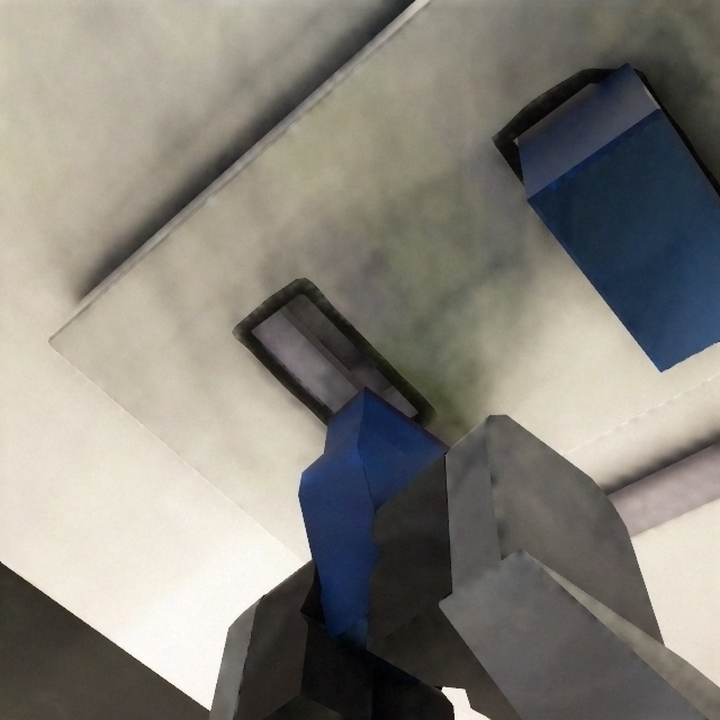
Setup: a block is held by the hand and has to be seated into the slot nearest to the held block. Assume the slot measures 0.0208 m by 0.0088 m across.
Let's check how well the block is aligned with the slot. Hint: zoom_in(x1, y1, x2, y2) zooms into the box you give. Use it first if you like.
zoom_in(230, 210, 670, 650)
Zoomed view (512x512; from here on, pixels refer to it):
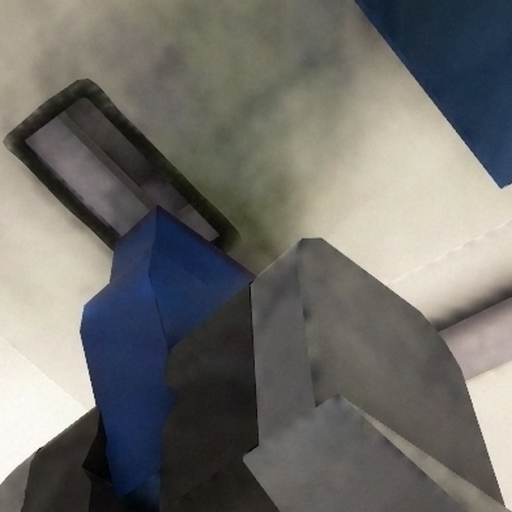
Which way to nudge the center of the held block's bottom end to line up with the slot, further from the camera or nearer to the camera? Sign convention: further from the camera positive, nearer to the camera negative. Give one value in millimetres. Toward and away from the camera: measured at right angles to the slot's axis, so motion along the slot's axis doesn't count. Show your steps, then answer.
Leading end at [206, 274], slot at [123, 191]
Gap along the axis ≈ 3.7 mm
Pushed straight in, it lands at [208, 251]
Its miss has a component of 44.1 px further from the camera
Scale that way ≈ 7.95 px/mm
Offset = 44.1 / 7.95 = 5.5 mm
Answer: -5.5
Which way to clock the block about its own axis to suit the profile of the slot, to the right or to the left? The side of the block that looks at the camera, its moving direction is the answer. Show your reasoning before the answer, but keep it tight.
Across its leading end, its midline runs from [135, 224] to [272, 321]
Matched to the slot, that would run from [145, 216] to [262, 327]
So it's rolled about 9° to the left
Answer: right
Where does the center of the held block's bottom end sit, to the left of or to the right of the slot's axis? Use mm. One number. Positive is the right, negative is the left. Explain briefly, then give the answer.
Leading end at [206, 274], slot at [123, 191]
Gap along the axis ≈ 3.7 mm
Pushed straight in, it lands at [208, 251]
Its miss has a component of 93.8 px to the right
Scale that way ≈ 9.9 px/mm
Offset = 93.8 / 9.9 = 9.5 mm
Answer: 9.5
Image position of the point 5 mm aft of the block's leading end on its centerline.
[205, 308]
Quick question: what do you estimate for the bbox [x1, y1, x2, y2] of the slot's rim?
[19, 94, 223, 277]
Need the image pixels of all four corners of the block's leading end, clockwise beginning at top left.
[114, 243], [157, 204], [295, 303], [250, 337]
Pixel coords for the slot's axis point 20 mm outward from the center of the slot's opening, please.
[89, 330]
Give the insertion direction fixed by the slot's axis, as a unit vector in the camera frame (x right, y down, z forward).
[0.12, -0.55, 0.83]
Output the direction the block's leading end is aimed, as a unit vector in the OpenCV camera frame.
[0.06, -0.56, 0.82]
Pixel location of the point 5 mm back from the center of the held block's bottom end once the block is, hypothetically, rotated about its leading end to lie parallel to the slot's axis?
[202, 308]
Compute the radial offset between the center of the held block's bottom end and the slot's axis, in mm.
11.0 mm
